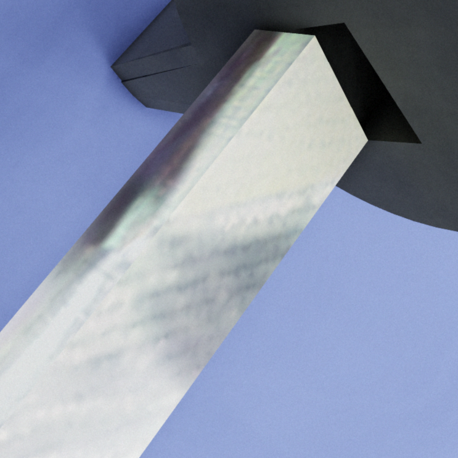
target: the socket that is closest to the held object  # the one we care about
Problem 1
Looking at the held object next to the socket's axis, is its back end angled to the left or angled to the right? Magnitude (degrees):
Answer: 0 degrees
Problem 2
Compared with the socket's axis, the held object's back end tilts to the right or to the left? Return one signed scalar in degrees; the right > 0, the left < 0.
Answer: 0
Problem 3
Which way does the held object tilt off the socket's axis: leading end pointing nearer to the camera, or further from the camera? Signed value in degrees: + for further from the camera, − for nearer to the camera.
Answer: -1
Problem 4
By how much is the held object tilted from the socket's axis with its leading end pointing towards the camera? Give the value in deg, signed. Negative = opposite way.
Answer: 1
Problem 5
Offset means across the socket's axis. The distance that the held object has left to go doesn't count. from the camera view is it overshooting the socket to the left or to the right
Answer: to the left
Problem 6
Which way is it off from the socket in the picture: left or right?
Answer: Left
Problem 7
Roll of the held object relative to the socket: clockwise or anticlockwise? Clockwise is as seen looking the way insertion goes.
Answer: clockwise
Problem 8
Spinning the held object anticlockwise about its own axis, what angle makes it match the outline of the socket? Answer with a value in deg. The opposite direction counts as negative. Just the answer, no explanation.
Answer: 11
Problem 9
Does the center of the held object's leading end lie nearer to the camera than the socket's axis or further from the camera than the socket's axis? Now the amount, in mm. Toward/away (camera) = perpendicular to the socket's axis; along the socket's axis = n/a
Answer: further, 6 mm
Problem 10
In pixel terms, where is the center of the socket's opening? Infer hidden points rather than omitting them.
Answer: [350, 87]
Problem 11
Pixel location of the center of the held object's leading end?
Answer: [312, 86]
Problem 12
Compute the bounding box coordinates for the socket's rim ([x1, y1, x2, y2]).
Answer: [278, 22, 422, 144]
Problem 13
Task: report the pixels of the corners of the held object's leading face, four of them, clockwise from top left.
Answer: [254, 28], [315, 35], [368, 141], [310, 126]
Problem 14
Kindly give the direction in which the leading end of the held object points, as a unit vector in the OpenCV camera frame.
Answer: [0.61, -0.74, 0.28]
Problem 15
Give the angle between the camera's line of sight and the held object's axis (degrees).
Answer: 62 degrees
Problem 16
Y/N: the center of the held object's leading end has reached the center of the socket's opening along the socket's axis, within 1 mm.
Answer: yes
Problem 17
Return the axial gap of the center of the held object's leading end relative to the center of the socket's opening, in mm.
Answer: 0 mm
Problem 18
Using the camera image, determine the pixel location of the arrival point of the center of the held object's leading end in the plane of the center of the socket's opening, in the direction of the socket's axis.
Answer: [314, 84]
